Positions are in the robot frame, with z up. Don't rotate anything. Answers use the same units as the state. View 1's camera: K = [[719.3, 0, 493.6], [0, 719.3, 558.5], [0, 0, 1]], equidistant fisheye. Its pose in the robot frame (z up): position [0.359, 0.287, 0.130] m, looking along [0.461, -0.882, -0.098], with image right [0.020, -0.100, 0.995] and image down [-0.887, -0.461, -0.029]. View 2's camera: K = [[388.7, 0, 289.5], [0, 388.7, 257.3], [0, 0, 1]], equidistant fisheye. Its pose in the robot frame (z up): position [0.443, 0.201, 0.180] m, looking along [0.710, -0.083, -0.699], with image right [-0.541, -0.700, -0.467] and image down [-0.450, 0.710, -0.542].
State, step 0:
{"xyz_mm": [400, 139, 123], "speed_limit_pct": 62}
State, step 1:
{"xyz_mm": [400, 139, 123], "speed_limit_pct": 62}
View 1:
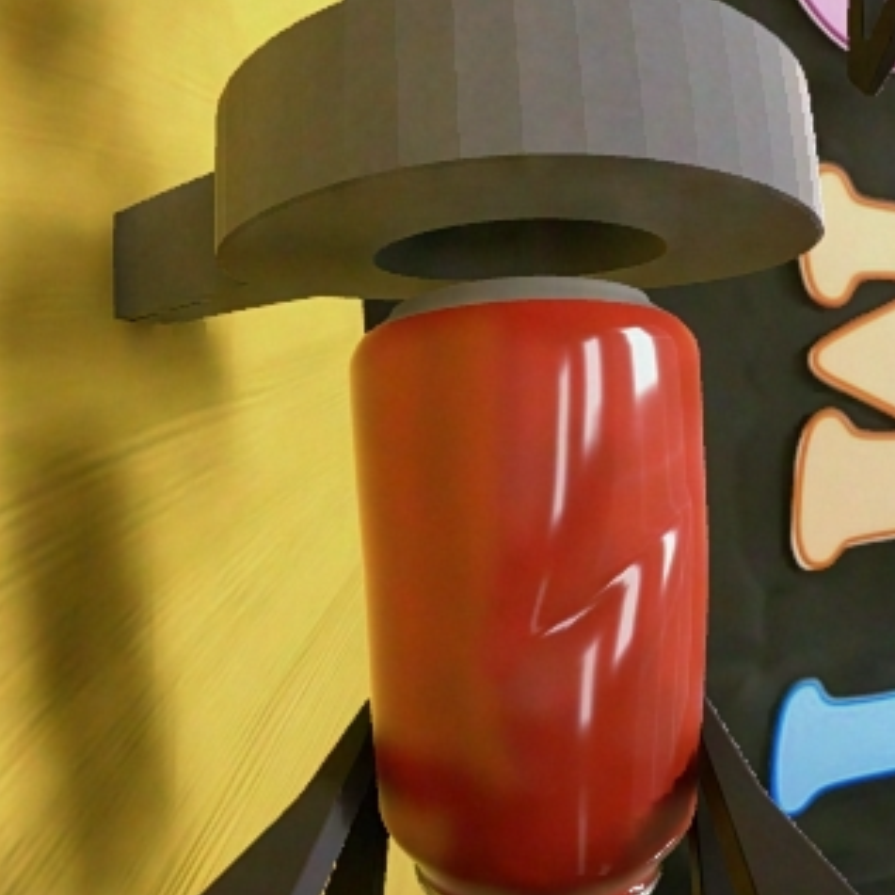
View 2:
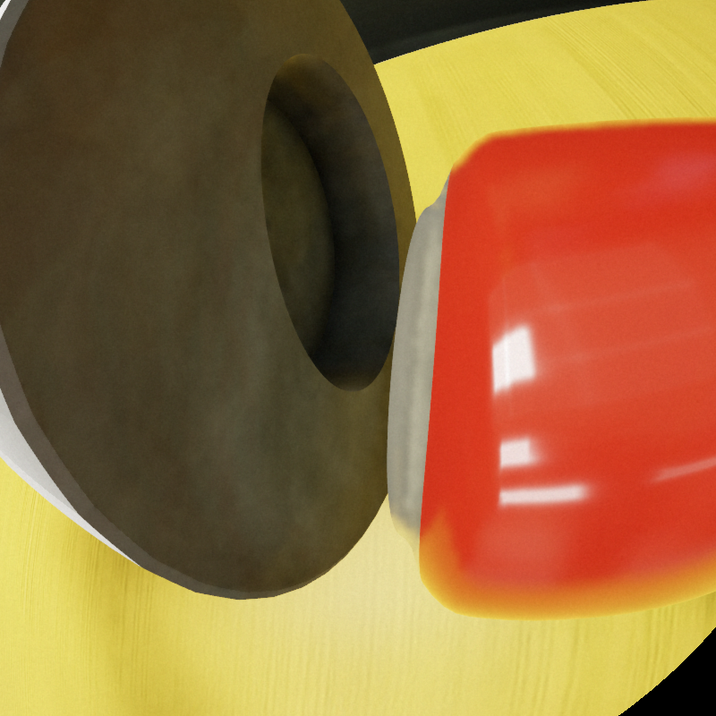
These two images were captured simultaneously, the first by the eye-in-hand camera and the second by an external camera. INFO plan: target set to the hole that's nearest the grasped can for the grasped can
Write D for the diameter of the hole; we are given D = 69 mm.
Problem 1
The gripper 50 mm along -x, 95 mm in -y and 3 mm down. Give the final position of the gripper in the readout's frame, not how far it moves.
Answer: [350, 44, 120]
